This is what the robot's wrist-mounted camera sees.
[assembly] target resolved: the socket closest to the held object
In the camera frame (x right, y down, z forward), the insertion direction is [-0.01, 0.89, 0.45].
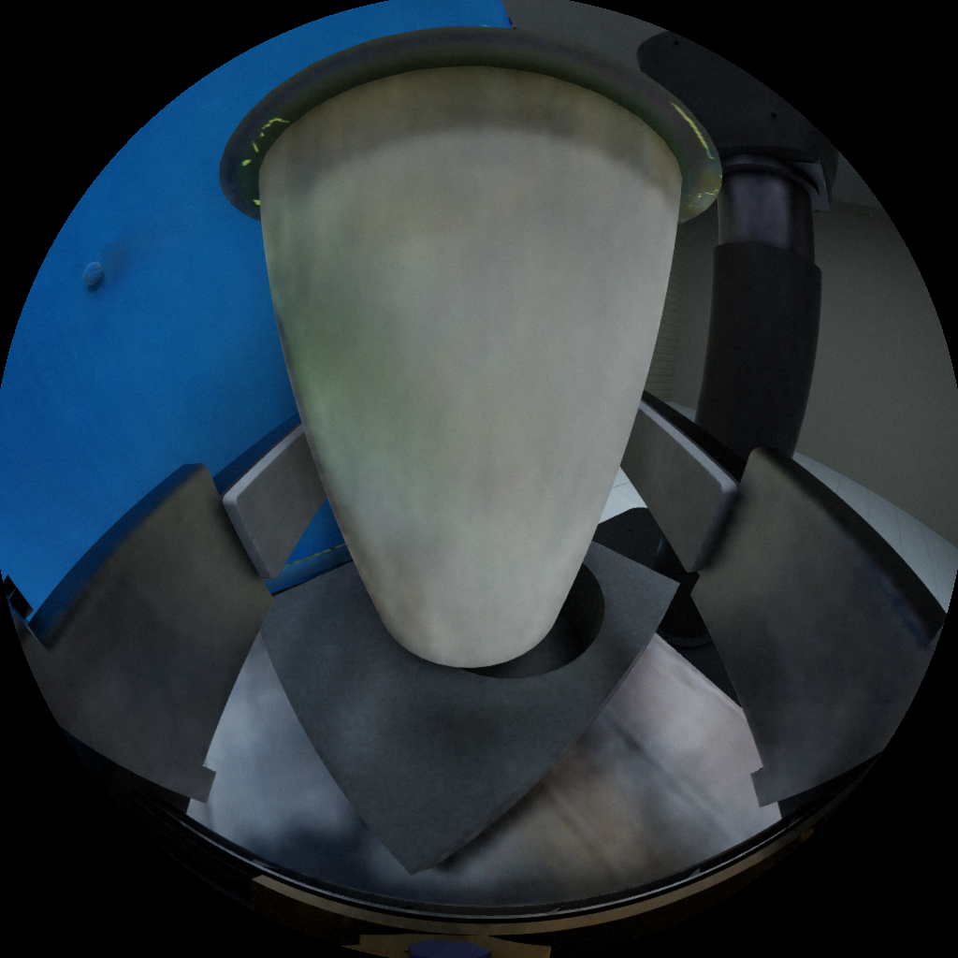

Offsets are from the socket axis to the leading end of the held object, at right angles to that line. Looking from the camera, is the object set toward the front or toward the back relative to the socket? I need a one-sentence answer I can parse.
It is set toward the front.
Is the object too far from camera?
No
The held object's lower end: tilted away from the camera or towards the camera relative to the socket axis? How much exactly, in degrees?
away, 1°
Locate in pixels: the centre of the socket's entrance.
(507, 592)
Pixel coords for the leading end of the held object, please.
(468, 594)
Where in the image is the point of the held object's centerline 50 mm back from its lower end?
(467, 436)
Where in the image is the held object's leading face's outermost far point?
(474, 541)
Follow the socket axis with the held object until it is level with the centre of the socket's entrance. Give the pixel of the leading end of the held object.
(468, 601)
